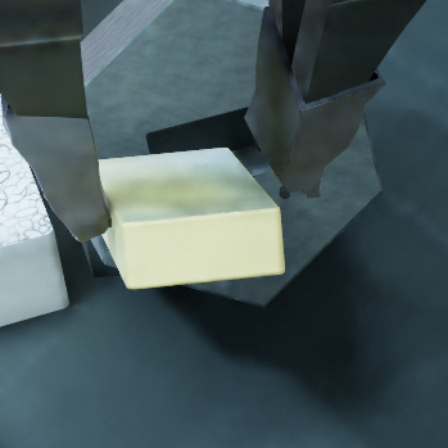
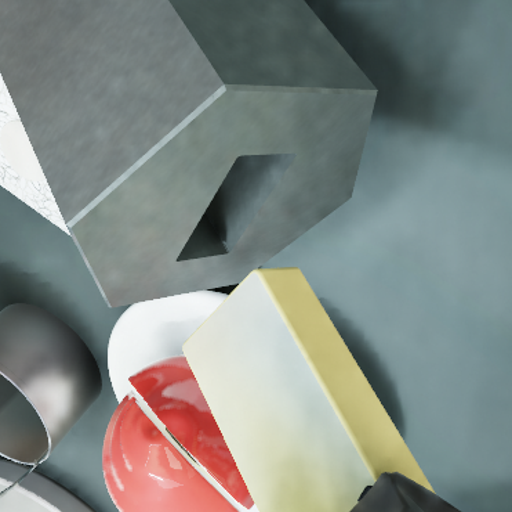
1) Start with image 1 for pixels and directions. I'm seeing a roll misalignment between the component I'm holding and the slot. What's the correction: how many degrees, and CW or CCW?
9° CCW
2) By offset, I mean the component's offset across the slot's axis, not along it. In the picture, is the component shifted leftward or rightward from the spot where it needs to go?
It's shifted leftward.
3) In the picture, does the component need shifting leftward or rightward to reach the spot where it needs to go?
It needs shifting rightward.
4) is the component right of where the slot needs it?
no
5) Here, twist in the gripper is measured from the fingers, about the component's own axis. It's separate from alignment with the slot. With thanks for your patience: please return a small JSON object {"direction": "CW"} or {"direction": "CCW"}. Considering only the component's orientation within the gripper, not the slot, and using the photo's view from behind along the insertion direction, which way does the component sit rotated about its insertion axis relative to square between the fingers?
{"direction": "CW"}
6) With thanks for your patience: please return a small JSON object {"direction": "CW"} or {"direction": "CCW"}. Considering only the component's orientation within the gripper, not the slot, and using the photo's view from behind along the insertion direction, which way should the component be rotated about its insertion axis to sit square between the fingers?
{"direction": "CCW"}
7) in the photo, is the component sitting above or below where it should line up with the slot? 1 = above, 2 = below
2
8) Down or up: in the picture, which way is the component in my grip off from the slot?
down
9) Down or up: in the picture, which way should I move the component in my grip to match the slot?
up
